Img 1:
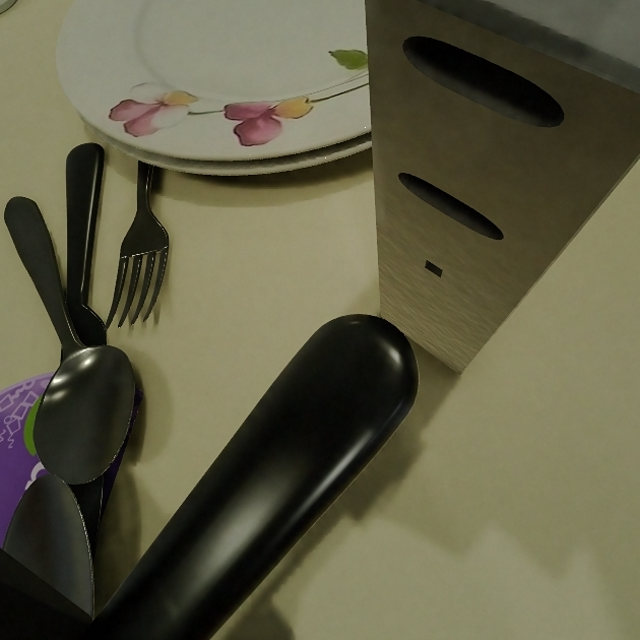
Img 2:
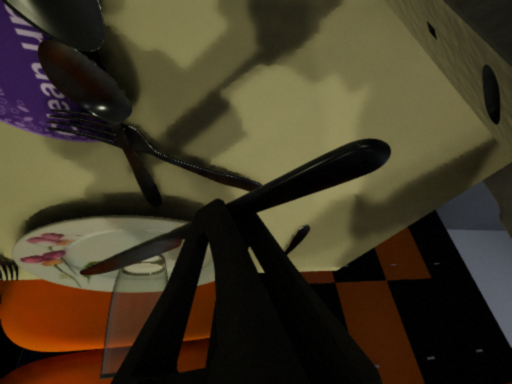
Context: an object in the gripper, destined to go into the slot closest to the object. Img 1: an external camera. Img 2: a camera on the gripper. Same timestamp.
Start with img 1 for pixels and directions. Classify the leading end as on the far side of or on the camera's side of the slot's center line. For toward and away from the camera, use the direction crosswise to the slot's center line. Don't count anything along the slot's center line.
far side
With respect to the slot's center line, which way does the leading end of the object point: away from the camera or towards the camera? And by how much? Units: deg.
towards, 5.0°
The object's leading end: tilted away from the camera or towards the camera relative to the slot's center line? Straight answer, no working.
towards
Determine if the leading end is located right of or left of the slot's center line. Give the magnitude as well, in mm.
right, 6 mm
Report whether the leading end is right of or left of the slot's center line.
right
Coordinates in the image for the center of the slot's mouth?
[448, 205]
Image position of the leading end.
[394, 325]
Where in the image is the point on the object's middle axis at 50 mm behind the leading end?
[189, 588]
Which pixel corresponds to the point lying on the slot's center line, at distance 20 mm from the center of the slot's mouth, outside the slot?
[384, 282]
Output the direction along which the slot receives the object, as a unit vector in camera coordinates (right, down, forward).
[0.63, -0.71, 0.32]
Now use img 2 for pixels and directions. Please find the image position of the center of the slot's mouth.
[491, 97]
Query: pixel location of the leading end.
[389, 146]
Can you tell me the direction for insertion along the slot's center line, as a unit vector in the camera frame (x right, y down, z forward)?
[0.74, -0.43, -0.51]
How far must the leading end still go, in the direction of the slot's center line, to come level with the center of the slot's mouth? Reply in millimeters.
24 mm
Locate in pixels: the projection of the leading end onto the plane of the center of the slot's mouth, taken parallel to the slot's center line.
[482, 98]
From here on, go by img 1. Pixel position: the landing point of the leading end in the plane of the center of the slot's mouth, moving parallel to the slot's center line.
[468, 230]
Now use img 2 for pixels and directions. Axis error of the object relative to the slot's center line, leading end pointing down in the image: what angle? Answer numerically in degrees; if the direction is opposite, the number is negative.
4.6
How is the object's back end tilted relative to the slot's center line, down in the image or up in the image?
up
